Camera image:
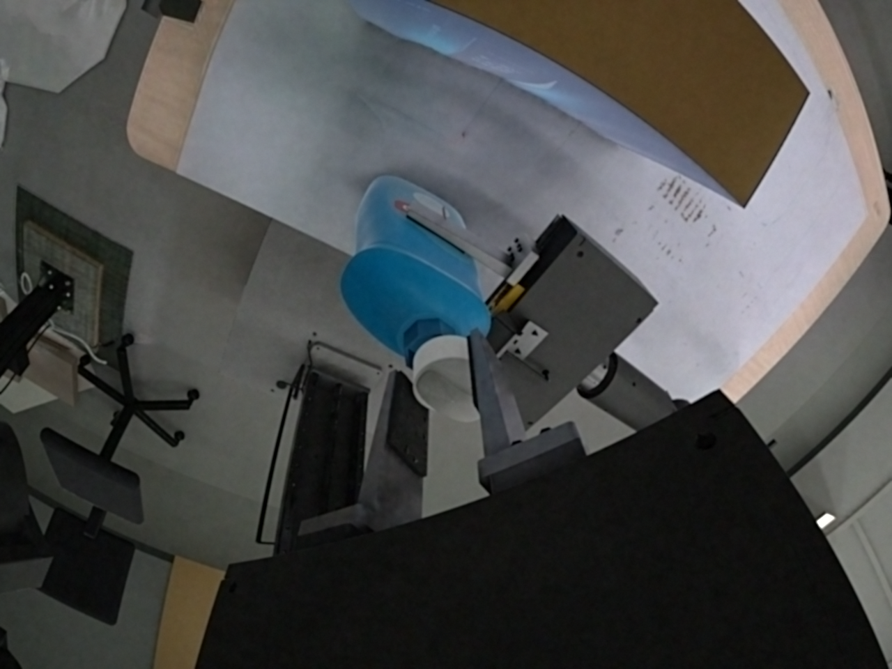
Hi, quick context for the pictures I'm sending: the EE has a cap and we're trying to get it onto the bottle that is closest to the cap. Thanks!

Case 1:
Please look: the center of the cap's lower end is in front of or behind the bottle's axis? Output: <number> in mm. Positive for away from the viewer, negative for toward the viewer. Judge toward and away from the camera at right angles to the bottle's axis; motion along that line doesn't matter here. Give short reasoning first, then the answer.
Leading end at (448, 363), bottle at (431, 356)
Gap along the axis ≈ 4.3 mm
Pushed straight on, it lands at (447, 357)
Its miss has a component of 2.8 px away from the viewer
Scale that way ≈ 1.62 px/mm
Offset = 2.8 / 1.62 = 1.7 mm
So: 1.7

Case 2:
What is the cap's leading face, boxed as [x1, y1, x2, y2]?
[413, 335, 482, 387]

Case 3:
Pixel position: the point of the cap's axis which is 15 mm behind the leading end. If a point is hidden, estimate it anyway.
(450, 385)

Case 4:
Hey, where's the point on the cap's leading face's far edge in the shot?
(450, 387)

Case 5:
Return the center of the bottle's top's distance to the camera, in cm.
18.4 cm

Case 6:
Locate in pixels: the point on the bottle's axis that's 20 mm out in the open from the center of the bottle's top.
(434, 386)

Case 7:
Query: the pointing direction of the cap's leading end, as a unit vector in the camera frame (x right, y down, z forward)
[-0.08, -0.60, 0.80]

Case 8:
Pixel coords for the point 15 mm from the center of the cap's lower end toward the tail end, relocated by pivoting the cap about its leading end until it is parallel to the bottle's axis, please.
(451, 386)
